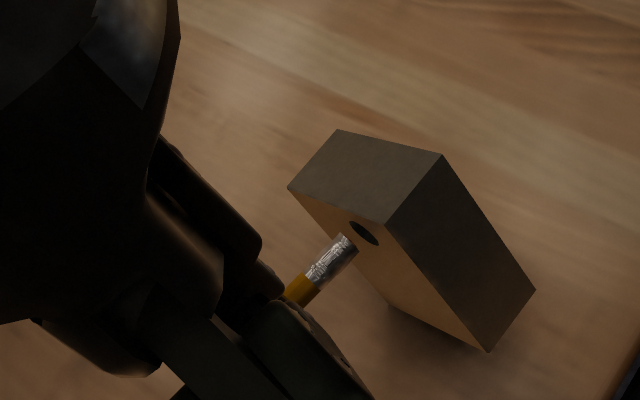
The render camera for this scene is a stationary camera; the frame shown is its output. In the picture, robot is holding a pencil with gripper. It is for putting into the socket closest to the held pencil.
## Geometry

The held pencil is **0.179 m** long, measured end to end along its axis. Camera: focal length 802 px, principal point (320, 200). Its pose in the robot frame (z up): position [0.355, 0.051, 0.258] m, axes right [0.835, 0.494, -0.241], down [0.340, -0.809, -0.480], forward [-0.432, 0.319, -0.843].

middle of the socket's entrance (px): (363, 233)
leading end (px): (351, 240)
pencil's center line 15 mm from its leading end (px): (312, 279)
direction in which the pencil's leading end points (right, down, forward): [0.70, -0.71, 0.03]
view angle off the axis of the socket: 76°
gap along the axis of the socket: 4.8 mm
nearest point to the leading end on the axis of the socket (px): (353, 246)
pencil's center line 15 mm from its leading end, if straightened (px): (316, 282)
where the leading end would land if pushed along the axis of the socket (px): (361, 227)

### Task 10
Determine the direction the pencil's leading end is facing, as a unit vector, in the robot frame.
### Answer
[0.33, 0.93, 0.14]

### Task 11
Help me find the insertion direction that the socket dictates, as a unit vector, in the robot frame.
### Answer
[0.17, 0.98, 0.00]

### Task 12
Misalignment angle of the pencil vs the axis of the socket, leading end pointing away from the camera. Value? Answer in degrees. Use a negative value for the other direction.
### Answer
-12

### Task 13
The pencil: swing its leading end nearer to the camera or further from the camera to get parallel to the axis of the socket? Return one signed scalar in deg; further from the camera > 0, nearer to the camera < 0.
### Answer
12

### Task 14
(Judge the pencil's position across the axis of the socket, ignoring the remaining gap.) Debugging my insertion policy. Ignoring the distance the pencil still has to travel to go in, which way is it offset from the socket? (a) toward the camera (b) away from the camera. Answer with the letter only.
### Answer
a

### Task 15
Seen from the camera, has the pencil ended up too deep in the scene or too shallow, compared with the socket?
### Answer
Too shallow

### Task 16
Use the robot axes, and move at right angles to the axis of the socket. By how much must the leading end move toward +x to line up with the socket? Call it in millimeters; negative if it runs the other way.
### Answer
-0.2

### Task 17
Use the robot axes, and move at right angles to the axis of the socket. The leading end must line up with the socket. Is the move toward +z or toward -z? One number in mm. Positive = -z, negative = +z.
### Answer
3.8

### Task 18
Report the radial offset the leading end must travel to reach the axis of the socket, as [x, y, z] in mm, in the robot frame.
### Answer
[-0.2, 0.0, -3.8]

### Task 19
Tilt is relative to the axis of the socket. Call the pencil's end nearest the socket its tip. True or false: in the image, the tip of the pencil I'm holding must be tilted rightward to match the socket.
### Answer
False
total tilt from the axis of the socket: 13°
